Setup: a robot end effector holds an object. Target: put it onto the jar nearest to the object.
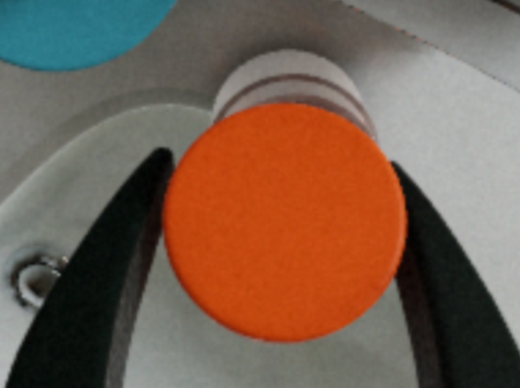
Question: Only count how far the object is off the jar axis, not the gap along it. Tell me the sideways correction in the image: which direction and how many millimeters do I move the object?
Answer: Right, 5 mm

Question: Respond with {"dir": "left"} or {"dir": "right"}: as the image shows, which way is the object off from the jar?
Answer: {"dir": "left"}

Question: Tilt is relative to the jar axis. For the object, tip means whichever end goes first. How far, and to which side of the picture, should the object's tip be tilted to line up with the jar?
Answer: 4° to the right

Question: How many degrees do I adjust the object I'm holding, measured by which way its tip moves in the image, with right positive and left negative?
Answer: 4°

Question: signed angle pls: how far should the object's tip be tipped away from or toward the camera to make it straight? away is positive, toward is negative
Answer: -38°

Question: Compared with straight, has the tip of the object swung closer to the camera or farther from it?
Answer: farther
